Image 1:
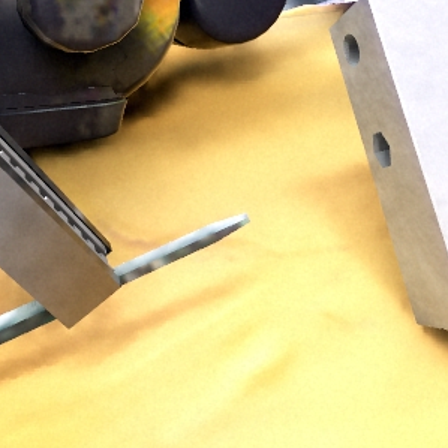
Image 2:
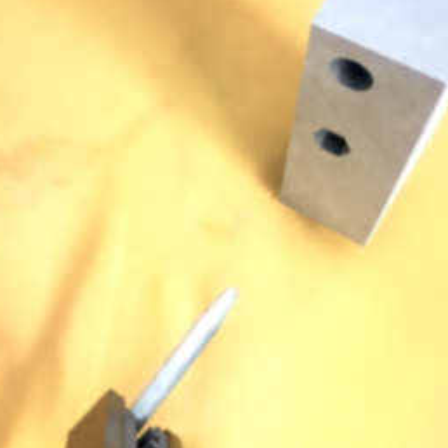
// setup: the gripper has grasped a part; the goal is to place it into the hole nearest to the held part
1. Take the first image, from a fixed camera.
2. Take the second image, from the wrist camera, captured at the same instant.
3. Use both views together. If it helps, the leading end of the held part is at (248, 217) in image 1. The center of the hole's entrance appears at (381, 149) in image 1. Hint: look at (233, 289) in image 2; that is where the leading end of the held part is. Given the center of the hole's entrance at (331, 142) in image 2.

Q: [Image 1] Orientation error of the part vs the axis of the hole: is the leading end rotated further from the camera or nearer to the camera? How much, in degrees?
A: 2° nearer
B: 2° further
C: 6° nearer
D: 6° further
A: C

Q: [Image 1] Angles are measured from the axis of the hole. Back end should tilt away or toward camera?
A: toward

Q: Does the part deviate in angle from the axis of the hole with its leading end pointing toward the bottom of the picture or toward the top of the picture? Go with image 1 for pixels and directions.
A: Up

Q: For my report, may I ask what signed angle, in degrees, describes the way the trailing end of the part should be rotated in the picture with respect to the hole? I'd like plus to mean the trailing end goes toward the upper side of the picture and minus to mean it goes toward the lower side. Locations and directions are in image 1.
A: +11°

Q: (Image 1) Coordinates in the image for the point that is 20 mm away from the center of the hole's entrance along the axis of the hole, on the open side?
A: (297, 169)

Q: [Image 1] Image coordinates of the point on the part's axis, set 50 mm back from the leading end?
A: (17, 323)

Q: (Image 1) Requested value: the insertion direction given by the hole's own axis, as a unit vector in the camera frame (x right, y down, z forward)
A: [0.95, -0.19, 0.24]

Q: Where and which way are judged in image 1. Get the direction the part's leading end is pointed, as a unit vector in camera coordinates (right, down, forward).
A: [0.91, -0.38, 0.16]

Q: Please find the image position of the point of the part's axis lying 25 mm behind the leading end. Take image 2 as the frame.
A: (153, 394)

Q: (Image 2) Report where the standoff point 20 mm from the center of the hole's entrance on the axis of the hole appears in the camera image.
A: (278, 227)

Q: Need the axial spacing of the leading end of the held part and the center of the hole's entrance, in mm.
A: 32.7 mm

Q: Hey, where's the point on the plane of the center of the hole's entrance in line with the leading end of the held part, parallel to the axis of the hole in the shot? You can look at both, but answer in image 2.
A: (318, 155)

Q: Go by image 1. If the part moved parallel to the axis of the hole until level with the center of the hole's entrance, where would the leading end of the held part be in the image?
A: (387, 182)
